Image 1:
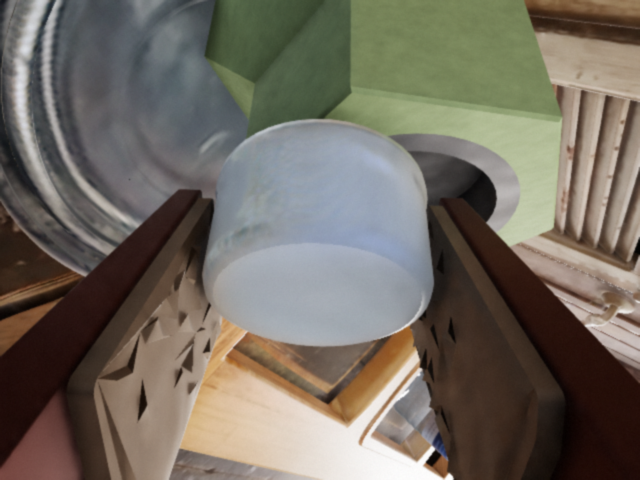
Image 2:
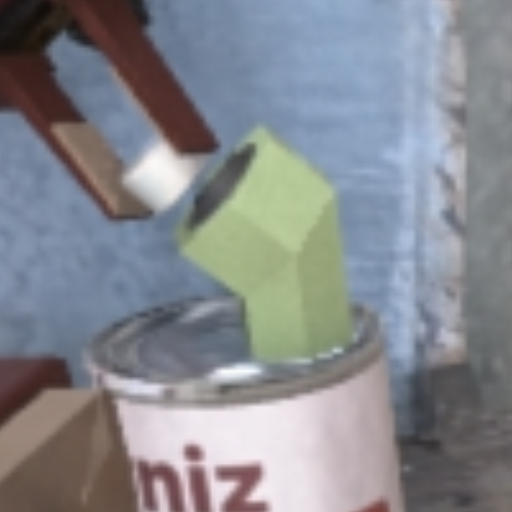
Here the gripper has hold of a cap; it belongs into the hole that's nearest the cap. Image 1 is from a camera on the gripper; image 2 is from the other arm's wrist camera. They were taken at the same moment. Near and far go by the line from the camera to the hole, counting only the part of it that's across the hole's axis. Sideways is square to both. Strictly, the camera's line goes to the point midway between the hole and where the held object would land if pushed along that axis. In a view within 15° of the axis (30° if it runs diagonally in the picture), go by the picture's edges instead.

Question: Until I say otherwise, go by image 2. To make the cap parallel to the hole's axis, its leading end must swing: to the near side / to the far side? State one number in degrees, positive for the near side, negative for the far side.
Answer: -5

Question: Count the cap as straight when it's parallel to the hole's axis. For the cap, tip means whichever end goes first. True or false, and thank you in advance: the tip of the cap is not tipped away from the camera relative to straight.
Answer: True

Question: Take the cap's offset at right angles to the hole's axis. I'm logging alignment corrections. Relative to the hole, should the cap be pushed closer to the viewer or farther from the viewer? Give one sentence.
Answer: It should be pushed closer to the viewer.

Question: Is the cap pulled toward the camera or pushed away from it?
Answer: pushed

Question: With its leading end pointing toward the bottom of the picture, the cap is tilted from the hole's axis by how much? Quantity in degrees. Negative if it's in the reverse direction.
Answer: 3

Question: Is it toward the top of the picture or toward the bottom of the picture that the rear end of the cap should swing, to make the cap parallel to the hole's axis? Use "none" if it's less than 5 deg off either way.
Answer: none
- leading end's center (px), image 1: [321, 202]
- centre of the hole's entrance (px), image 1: [401, 212]
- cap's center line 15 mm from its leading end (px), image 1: [317, 287]
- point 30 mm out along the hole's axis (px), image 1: [413, 378]
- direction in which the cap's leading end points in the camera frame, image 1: [0.03, -0.80, 0.60]
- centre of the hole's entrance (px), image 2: [221, 187]
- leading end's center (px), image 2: [184, 183]
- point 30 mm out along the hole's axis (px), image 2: [150, 133]
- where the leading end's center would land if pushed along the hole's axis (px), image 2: [200, 195]
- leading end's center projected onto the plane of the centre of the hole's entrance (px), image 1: [322, 165]
